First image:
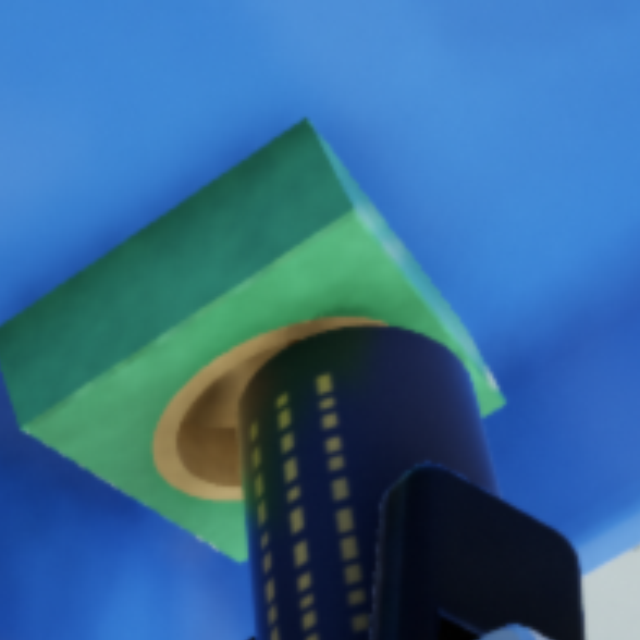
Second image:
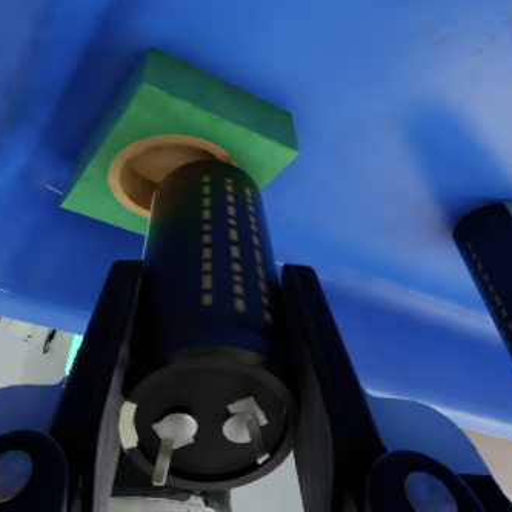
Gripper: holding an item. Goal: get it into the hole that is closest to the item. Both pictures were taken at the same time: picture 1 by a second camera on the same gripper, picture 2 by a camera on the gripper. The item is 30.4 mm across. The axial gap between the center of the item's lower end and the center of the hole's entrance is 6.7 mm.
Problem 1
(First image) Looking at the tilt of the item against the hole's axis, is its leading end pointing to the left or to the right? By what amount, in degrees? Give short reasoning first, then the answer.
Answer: Leading end at [355, 410]
10 mm back along its center line: [365, 468]
If it were straight, that would be at [384, 472]
The difference has a component of 16.3 px to the left
At about 8.16 px/mm, that's 16.3 / 8.16 = 2.0 mm
Its rear end leans asin(2.0 / 10) = 12° that way, so its leading end points to the right
So: right, 12 degrees
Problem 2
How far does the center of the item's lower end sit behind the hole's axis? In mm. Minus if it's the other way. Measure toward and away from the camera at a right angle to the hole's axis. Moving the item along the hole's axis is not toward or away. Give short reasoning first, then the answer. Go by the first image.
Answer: The first image: leading end at [355, 410], hole at [289, 415]
The second image: leading end at [207, 207], hole at [174, 181]
Let g be the gap along the axis, d the offset away from the first image's camera, and s the offset to the right in the first image
s ≈ 8.0 mm
In the first image it looks 2.8 mm out along the axis: 0.84 g + 0.54 d - 0.01 s = 2.8
In the second image it looks 9.5 mm across the axis (right is positive): -0.63 d + 0.78 s = 9.5
Solving: g = 6.8 mm, d = -5.2 mm
So: -5.2
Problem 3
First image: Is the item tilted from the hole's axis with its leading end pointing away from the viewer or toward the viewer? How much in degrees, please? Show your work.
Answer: If it were straight, the item would be seen about 58° from end-on
It's seen about 46° from end-on
Its rear end leans 58 - 46 = 12° toward the viewer, so its leading end points away from the viewer
So: away, 12 degrees
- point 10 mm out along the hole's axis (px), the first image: [316, 475]
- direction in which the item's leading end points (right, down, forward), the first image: [-0.10, -0.76, 0.64]
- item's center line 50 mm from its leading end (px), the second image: [209, 413]
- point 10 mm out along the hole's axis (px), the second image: [172, 213]
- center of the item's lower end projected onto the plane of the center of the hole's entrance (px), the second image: [207, 186]
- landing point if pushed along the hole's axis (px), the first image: [336, 370]
